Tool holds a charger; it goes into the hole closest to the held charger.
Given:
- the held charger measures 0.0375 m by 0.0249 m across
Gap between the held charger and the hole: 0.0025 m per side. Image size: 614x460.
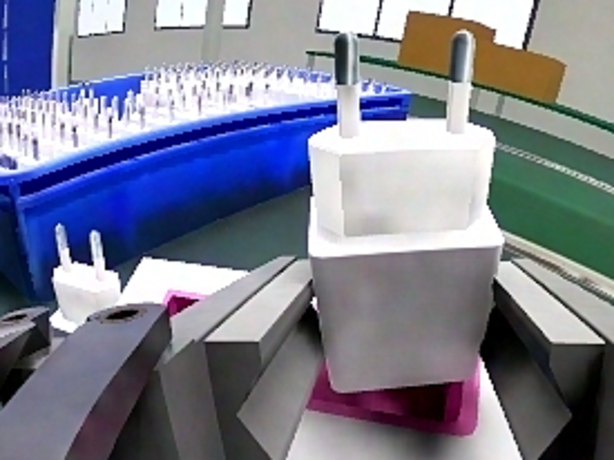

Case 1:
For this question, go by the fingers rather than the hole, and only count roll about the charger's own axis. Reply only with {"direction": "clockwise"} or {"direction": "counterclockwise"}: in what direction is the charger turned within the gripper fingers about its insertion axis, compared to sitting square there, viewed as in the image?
{"direction": "counterclockwise"}
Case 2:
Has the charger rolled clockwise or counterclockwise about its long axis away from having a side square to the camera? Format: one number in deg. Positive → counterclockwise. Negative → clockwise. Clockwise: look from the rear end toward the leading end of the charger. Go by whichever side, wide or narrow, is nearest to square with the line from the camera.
8
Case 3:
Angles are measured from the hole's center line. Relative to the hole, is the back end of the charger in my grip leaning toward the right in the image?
No
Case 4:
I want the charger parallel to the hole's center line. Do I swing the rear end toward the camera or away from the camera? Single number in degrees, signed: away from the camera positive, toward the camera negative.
-8
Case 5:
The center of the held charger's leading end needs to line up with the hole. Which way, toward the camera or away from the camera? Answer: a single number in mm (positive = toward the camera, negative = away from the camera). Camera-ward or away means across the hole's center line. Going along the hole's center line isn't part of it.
0.5
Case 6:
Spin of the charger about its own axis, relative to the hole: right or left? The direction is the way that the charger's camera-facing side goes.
Right
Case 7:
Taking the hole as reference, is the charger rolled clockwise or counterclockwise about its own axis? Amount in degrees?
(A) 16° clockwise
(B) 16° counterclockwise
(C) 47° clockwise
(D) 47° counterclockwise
B
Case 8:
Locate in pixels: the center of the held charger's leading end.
[400, 351]
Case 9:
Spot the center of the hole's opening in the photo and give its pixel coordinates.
[388, 363]
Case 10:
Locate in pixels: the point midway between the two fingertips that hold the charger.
[403, 302]
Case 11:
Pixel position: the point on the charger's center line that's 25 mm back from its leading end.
[400, 279]
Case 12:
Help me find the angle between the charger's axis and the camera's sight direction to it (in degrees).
41
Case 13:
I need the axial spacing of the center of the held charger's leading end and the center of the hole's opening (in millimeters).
6.2
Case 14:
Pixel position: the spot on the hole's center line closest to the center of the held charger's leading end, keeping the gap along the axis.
[390, 351]
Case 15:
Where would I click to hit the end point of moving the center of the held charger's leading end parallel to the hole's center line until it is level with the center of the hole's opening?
[398, 362]
